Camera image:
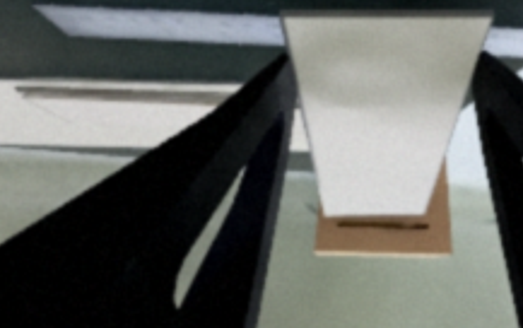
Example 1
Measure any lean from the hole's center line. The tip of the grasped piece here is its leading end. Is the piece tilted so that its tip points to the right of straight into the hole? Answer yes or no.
yes
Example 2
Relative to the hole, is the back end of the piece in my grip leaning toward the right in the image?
No
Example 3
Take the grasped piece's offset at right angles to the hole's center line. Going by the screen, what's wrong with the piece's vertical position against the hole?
It's high
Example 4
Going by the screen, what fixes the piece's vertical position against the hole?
Bring it lower
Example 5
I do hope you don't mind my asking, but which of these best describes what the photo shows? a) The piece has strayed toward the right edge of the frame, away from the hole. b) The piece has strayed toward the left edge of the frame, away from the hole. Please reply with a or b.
b
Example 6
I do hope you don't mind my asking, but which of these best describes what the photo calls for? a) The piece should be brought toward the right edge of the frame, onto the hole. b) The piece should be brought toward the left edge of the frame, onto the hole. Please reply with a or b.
a
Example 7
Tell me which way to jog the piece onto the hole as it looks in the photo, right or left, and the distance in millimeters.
Right, 7.5 millimeters
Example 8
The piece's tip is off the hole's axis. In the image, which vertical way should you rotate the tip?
Up
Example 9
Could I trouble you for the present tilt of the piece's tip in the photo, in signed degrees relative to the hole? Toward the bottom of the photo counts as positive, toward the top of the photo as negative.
+8.8°
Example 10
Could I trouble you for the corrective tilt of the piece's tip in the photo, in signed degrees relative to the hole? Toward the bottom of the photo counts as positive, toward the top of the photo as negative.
-8.8°
